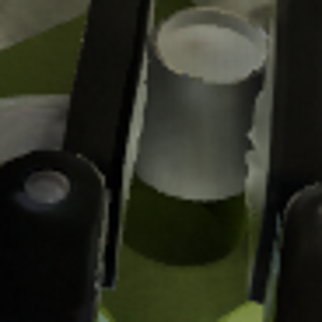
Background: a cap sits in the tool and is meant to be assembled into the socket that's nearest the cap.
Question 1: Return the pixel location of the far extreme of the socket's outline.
(196, 146)
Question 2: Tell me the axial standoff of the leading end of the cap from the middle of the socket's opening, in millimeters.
9.9 mm
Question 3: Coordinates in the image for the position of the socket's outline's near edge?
(153, 262)
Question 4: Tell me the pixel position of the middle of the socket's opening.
(175, 202)
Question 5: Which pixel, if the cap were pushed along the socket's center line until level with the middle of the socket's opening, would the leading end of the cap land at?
(178, 198)
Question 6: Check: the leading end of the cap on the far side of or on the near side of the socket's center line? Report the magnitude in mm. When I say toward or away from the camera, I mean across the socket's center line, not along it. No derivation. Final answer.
far side, 0.7 mm
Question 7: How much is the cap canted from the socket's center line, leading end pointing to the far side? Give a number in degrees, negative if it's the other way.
-8
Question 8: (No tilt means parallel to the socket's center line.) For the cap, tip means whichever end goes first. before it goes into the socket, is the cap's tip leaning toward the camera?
yes
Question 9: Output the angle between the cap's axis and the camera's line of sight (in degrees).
47°
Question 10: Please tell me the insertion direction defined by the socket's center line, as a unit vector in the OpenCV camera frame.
[-0.23, 0.65, 0.72]
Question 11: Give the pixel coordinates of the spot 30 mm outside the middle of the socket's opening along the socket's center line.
(230, 56)
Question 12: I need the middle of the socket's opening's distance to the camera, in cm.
19.5 cm
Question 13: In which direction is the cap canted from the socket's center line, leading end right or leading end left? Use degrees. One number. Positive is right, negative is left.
+10
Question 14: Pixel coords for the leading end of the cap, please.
(195, 154)
